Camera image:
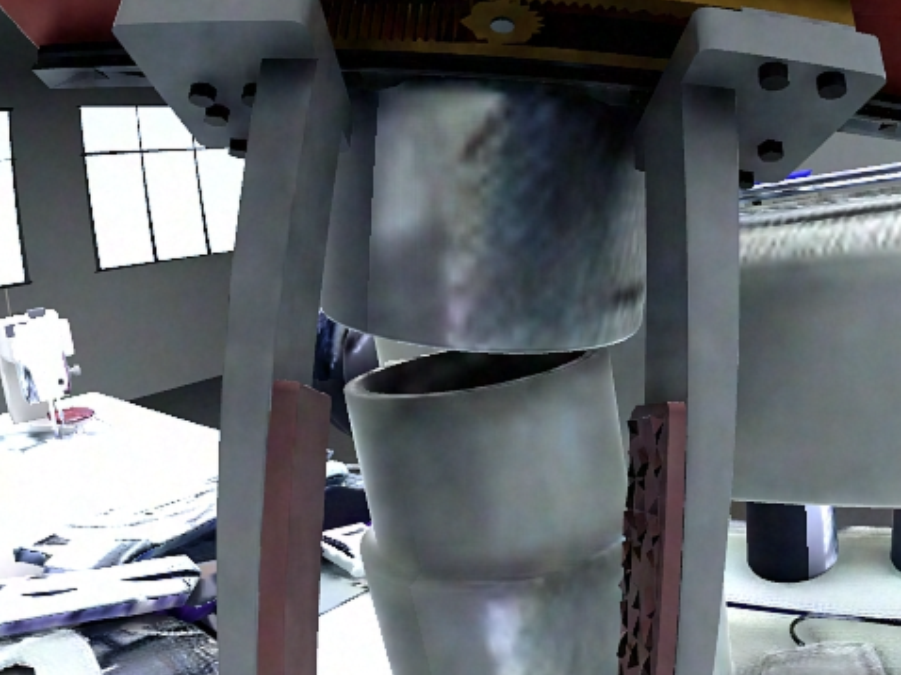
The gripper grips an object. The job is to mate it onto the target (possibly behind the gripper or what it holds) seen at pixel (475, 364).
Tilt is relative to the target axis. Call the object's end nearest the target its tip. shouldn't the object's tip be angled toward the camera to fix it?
yes
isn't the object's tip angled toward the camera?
no
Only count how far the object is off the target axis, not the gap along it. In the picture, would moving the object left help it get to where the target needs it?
Yes
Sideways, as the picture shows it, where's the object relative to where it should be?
Too far right
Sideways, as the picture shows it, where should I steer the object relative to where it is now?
Further left
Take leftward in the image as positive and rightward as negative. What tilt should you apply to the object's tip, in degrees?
-13°
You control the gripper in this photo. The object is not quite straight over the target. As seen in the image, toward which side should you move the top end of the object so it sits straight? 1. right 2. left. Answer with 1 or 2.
2
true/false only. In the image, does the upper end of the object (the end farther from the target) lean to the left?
false
